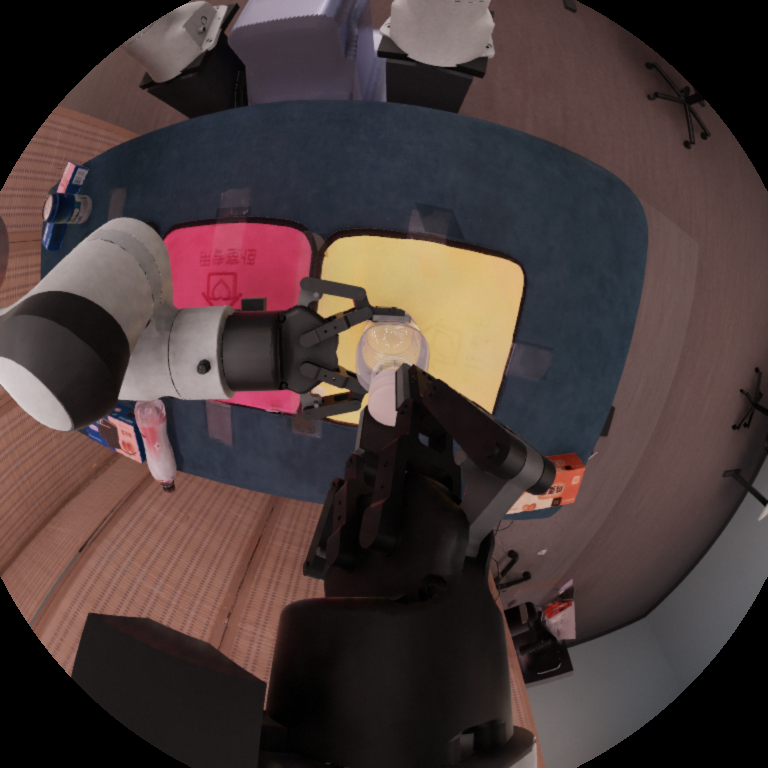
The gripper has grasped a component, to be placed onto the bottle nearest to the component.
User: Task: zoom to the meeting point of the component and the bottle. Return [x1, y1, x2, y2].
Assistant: [360, 330, 460, 430]
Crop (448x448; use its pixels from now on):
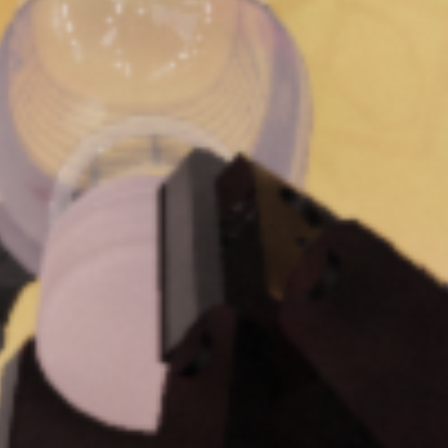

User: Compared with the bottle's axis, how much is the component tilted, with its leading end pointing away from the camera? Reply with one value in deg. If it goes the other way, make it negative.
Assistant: -16

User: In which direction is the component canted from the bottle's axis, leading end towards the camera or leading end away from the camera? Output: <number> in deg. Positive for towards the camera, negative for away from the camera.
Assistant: 16

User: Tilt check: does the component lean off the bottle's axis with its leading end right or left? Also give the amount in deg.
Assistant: Right, 2°

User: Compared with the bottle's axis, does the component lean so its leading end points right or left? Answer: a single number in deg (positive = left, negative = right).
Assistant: -2

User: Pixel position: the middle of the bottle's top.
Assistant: (153, 246)

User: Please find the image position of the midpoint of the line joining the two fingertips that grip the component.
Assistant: (156, 319)

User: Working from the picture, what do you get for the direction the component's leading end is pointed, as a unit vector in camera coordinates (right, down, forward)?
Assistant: [0.04, -0.58, 0.81]

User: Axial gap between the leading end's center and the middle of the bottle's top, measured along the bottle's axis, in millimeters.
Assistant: 10 mm

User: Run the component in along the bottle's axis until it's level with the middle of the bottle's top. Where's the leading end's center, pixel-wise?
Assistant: (155, 245)

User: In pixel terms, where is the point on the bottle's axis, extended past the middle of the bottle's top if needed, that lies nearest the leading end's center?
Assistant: (154, 270)
